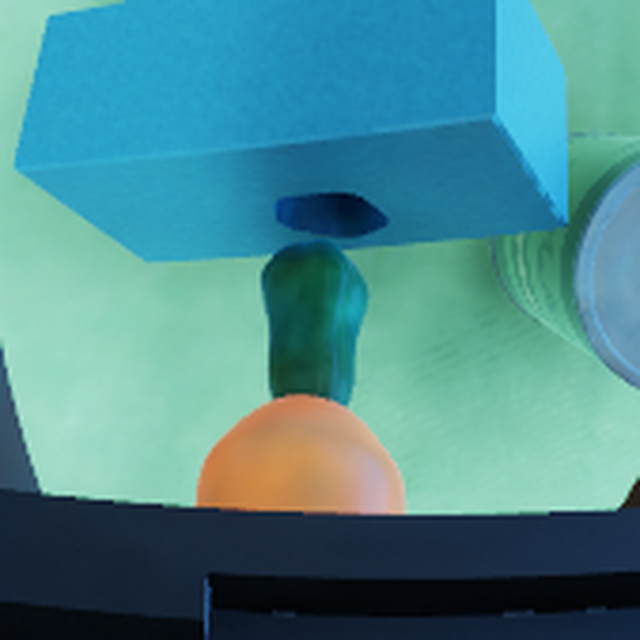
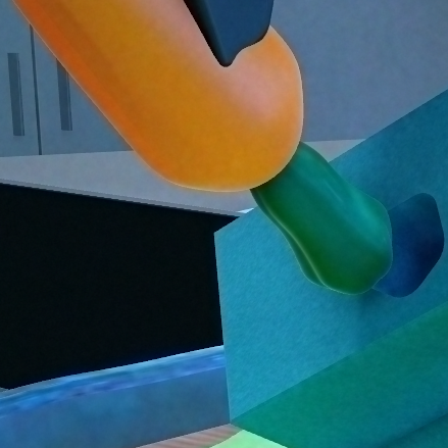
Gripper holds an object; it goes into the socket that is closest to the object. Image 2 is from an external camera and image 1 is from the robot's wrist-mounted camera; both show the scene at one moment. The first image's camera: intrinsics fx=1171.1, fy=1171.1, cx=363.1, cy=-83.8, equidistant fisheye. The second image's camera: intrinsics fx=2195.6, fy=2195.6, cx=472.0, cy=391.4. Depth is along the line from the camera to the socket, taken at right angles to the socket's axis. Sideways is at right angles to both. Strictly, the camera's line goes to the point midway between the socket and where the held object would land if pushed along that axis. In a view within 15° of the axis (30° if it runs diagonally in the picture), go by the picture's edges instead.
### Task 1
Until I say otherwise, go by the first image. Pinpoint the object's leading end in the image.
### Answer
(315, 255)
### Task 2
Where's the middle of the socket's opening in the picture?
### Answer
(330, 215)
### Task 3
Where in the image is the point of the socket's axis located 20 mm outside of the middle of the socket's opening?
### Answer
(321, 333)
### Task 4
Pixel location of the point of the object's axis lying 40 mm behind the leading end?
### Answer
(303, 469)
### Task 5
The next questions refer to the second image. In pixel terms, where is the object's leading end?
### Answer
(369, 271)
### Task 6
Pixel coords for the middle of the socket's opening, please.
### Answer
(404, 245)
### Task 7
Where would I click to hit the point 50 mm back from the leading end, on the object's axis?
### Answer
(197, 75)
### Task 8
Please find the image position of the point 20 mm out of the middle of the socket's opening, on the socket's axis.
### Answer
(325, 203)
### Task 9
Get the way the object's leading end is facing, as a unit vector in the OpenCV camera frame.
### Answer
[0.51, 0.58, 0.63]
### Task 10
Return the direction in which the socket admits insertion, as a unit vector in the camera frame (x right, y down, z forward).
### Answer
[0.63, 0.30, 0.71]
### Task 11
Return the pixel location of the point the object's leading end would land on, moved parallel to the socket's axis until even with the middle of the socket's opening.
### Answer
(387, 280)
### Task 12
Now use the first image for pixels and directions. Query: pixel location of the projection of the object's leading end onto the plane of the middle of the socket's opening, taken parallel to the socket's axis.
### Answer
(317, 229)
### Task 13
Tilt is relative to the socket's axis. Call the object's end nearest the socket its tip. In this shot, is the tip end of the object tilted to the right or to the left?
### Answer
It's tilted to the left.
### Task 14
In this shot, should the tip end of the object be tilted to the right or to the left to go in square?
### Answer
It should be tilted to the right.
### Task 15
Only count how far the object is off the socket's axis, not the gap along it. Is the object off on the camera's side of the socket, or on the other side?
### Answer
the other side
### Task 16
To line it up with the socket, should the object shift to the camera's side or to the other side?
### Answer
the camera's side
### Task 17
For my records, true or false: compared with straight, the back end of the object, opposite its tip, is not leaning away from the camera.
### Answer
True
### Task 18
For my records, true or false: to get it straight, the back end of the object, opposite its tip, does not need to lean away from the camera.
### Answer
False
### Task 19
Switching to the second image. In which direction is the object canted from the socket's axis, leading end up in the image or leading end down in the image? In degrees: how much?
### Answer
down, 17°
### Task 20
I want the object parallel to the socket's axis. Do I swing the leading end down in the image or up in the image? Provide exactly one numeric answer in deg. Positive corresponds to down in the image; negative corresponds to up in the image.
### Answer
-17
